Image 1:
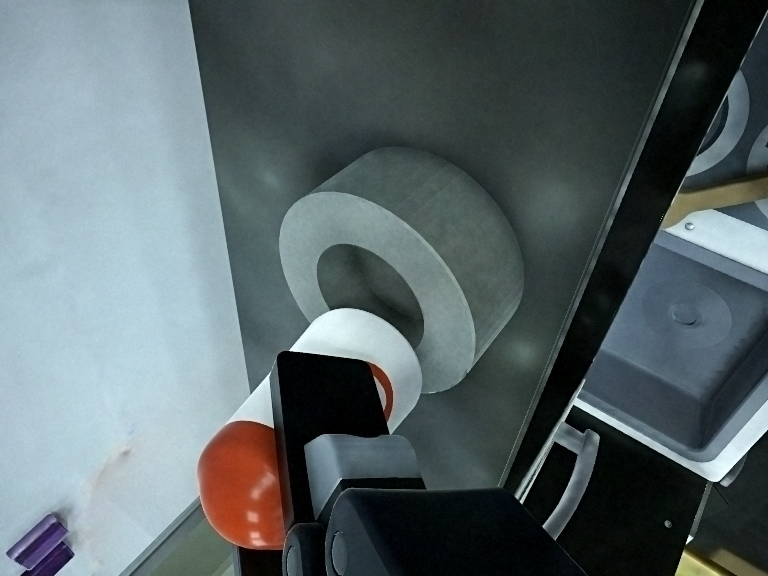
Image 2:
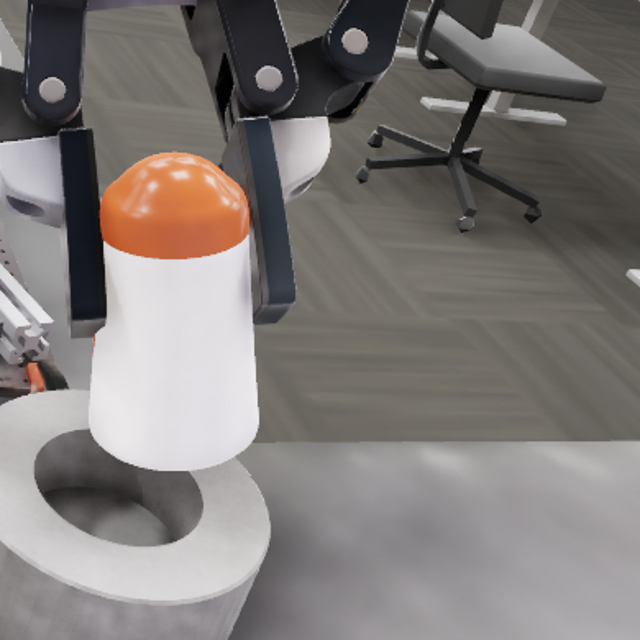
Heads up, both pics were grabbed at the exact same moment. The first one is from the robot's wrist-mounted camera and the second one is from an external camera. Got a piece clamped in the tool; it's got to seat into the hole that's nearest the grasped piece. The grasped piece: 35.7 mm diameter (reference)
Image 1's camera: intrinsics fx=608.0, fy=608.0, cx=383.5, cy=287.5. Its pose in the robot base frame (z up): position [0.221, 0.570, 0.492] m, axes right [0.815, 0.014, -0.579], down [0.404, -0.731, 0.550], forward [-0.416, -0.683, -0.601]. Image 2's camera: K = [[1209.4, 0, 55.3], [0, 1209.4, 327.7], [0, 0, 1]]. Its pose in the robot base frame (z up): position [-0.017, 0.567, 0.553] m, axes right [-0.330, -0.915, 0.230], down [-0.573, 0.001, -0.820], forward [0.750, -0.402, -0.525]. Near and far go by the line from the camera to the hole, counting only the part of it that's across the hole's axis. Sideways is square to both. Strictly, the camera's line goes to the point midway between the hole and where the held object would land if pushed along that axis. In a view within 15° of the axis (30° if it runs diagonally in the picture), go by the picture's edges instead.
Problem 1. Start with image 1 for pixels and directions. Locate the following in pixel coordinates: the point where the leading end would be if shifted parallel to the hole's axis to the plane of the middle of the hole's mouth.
(385, 341)
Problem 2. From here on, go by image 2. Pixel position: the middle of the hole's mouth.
(119, 484)
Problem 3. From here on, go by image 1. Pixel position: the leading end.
(363, 363)
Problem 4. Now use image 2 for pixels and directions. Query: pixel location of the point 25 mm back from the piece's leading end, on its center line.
(173, 322)
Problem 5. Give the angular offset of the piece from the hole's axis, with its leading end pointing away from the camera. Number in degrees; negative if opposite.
-0.2
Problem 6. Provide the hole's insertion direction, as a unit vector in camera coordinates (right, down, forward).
[-0.23, 0.82, 0.52]
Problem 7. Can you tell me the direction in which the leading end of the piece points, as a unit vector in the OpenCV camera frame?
[0.04, 0.88, 0.47]
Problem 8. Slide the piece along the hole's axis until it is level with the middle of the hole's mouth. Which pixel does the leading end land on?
(160, 462)
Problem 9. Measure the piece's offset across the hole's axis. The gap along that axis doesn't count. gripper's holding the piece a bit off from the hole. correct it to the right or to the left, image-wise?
to the left
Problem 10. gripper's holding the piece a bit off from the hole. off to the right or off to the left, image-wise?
to the right
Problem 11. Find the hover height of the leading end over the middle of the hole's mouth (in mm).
10 mm
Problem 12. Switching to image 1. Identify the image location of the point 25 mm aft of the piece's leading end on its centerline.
(317, 418)
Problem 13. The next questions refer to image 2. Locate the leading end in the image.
(173, 426)
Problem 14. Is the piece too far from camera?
Yes
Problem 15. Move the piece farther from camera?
No
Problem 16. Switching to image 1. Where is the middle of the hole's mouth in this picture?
(368, 301)
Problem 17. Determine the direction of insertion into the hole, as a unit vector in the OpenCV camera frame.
[0.58, -0.55, 0.60]
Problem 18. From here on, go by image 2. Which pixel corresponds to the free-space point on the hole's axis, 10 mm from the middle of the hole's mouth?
(131, 447)
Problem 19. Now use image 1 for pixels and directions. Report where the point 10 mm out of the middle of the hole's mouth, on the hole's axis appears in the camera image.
(345, 322)
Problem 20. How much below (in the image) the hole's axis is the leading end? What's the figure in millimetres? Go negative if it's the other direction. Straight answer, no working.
11
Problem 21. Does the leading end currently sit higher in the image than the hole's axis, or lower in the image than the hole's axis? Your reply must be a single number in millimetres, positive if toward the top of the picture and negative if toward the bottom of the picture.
-11
